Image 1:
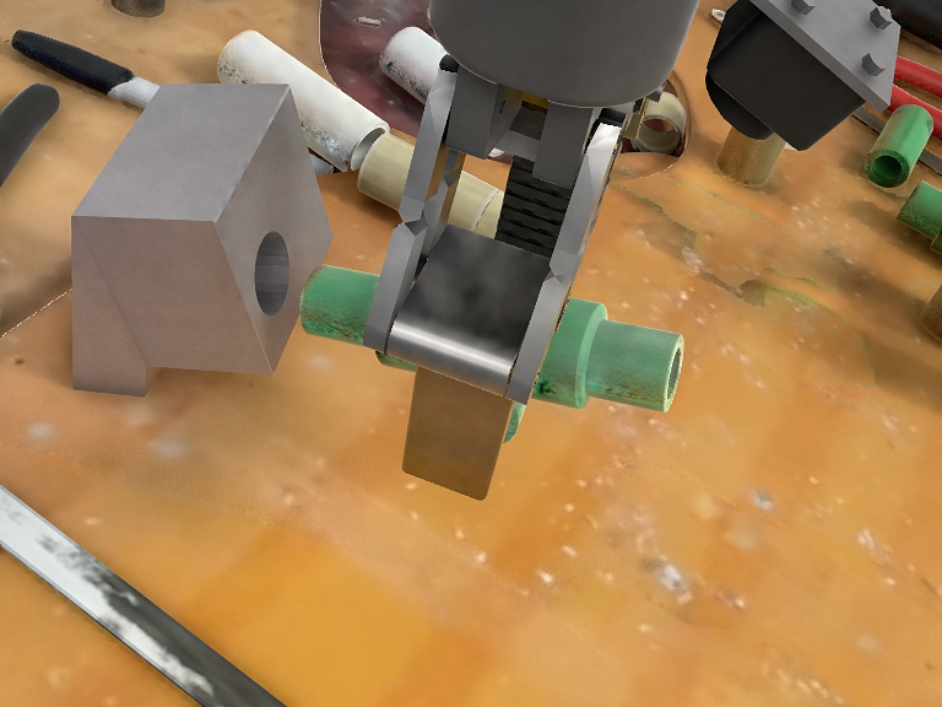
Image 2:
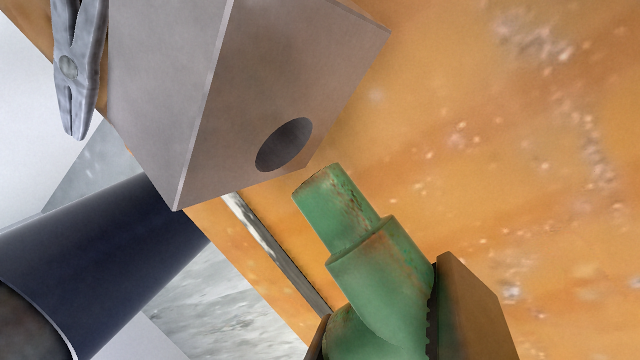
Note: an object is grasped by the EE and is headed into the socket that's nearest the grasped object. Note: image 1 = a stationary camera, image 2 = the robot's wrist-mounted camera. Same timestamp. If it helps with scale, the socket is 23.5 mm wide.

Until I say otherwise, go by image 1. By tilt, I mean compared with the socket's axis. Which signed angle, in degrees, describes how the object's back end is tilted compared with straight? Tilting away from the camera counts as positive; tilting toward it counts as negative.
-6°

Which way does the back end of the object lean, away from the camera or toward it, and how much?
Toward the camera, 6 degrees.

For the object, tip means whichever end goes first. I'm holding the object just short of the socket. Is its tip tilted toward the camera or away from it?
Away from the camera.

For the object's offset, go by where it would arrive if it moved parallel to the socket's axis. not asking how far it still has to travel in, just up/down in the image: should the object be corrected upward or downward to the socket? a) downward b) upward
b

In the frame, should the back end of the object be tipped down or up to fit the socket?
up

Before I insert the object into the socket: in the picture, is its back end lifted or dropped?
Dropped

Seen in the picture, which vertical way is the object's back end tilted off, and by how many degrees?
Down, 7°
